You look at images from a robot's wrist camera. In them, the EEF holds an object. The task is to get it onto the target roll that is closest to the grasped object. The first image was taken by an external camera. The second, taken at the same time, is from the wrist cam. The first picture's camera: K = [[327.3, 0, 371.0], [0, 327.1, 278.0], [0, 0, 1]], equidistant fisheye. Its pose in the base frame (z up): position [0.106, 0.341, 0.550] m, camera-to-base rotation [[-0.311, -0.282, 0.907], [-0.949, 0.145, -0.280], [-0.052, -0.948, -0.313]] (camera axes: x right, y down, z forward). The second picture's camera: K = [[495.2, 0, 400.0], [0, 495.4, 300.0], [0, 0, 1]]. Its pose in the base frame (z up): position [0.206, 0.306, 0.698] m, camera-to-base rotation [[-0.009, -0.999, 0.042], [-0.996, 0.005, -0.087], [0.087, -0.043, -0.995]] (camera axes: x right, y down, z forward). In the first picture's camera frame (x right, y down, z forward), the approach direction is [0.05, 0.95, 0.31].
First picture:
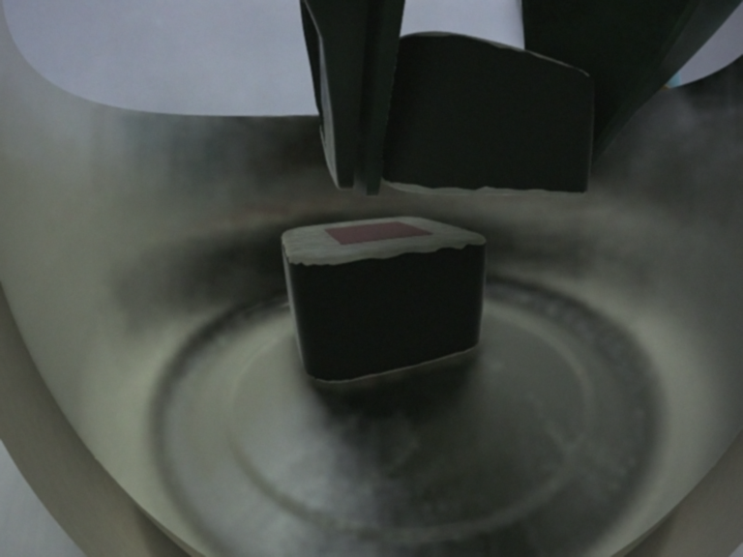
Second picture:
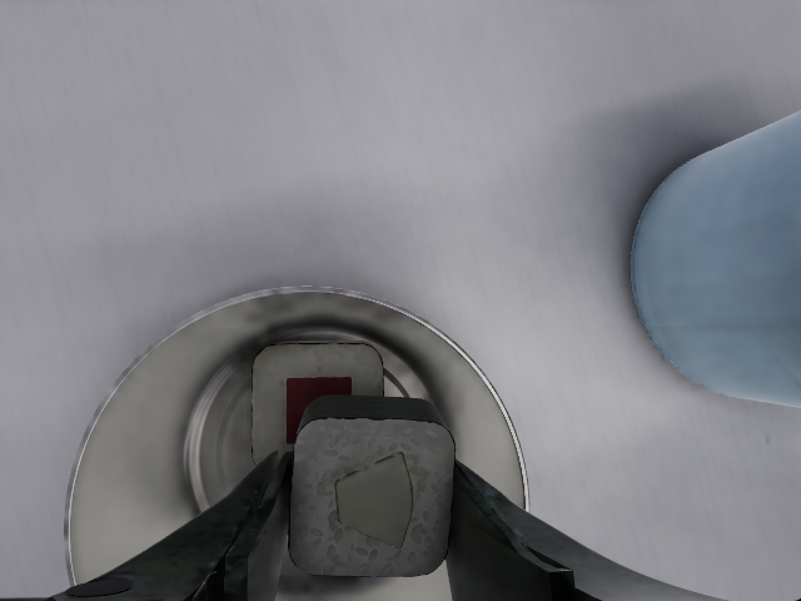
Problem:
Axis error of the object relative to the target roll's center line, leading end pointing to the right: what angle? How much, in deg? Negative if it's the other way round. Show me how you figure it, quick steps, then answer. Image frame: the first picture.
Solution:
Leading end at [464, 179]
20 mm back along its center line: [466, 84]
If it were straight, that would be at [460, 86]
The difference has a component of 5.1 px to the right
At about 4.8 px/mm, that's 5.1 / 4.8 = 1.1 mm
Its rear end leans asin(1.1 / 20) = 3° that way, so its leading end points to the left
Final answer: -3
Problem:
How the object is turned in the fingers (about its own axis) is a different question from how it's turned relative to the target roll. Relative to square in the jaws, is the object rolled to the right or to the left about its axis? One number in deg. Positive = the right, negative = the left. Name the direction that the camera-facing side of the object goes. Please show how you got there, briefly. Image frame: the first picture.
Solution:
Across its leading end, its midline runs from [368, 180] to [536, 181]
Square in the fingers, that would run from [368, 180] to [536, 181]
So it's rolled about 0°
Final answer: 0
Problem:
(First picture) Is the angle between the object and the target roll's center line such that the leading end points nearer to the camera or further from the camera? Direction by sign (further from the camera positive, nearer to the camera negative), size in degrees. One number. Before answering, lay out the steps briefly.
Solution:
If it were straight, the object would be seen about 89° from end-on
It's seen about 84° from end-on
Its rear end leans 89 - 84 = 5° nearer to the camera, so its leading end points further from the camera
Final answer: 5
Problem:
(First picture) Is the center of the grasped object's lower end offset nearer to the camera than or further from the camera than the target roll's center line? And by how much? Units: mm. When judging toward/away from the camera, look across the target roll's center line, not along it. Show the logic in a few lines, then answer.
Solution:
Leading end at [464, 179], target roll at [372, 230]
Gap along the axis ≈ 11.8 mm
Pushed straight on, it lands at [464, 234]
Its miss has a component of 4.6 px nearer to the camera
Scale that way ≈ 0.81 px/mm
Offset = 4.6 / 0.81 = 5.7 mm
Final answer: 5.7 mm nearer
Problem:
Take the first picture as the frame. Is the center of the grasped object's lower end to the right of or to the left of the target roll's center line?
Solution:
Right
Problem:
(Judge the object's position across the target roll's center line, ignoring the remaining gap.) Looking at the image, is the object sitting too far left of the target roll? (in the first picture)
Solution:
No
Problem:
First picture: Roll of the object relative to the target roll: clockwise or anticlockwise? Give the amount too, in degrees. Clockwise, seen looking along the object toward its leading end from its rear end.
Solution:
4° clockwise
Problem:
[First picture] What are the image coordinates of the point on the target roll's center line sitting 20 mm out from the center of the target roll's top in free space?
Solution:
[367, 145]
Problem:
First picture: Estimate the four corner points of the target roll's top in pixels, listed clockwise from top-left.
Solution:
[278, 228], [414, 214], [503, 238], [288, 265]
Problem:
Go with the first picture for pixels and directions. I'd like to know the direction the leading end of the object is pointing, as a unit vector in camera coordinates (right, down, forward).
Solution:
[0.01, 0.91, 0.41]
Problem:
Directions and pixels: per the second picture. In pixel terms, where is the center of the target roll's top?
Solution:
[317, 409]
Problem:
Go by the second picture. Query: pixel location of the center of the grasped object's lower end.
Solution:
[369, 462]
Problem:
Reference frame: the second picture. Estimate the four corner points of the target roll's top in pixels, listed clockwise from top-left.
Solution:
[250, 343], [383, 342], [384, 474], [249, 479]
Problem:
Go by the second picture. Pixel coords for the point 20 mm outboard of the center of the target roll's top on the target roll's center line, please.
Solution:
[312, 422]
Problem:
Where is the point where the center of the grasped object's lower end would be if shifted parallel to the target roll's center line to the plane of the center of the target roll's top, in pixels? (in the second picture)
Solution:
[368, 452]
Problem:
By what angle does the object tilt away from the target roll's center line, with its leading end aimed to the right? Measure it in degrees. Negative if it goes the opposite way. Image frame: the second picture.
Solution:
0
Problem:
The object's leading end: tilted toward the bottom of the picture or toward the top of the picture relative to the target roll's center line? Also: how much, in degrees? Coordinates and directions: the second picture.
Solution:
6° up
